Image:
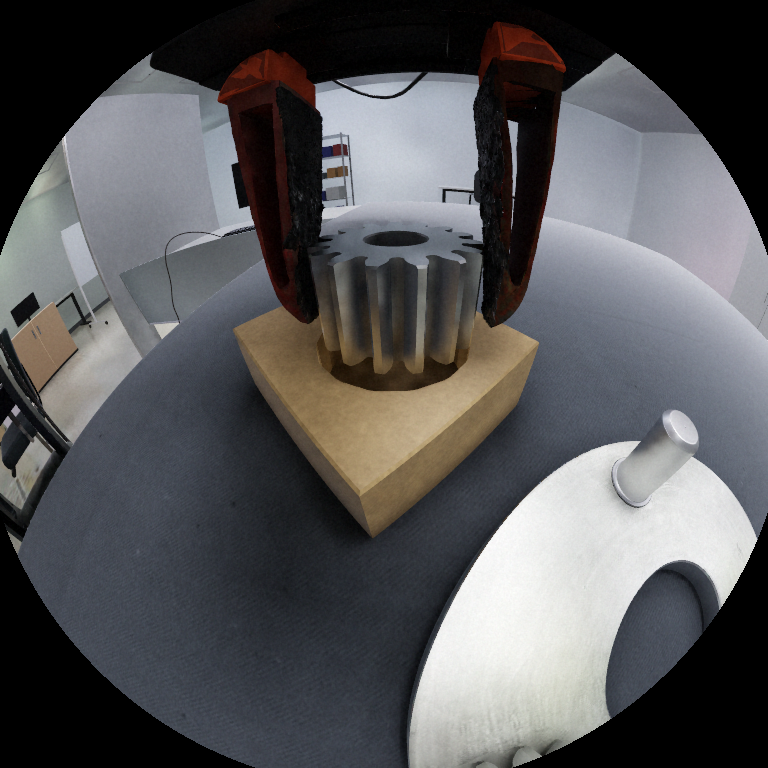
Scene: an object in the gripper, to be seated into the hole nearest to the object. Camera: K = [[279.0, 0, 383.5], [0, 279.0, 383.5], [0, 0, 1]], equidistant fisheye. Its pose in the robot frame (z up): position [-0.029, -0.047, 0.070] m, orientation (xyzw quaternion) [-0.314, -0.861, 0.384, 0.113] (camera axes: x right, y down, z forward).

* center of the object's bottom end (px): [397, 325]
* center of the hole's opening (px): [393, 337]
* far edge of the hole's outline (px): [392, 303]
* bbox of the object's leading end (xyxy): [323, 293, 471, 375]
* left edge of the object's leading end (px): [324, 328]
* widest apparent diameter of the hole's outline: 154 px
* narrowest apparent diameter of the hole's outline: 88 px
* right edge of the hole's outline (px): [468, 336]
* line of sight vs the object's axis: 58 degrees
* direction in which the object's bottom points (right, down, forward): [0.04, 0.72, 0.70]
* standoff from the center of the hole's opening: 2 mm
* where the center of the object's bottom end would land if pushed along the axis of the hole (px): [397, 331]
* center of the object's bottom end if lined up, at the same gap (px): [392, 331]

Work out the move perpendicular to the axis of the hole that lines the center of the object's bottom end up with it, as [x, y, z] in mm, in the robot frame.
[3.0, 1.4, 0.0]

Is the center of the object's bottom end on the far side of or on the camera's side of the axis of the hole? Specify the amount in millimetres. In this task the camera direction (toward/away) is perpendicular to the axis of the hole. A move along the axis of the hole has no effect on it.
3 mm to the far side

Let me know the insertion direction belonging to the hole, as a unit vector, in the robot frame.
[0.00, 0.00, -1.00]

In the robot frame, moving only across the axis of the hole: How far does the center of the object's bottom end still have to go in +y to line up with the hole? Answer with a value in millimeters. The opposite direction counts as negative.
1

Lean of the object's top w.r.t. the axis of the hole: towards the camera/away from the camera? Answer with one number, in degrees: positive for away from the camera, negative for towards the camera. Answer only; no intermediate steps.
-1

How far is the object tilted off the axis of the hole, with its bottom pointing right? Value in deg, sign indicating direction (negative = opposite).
0

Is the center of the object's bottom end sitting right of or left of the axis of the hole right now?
right

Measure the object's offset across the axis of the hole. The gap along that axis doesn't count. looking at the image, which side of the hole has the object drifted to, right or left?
right
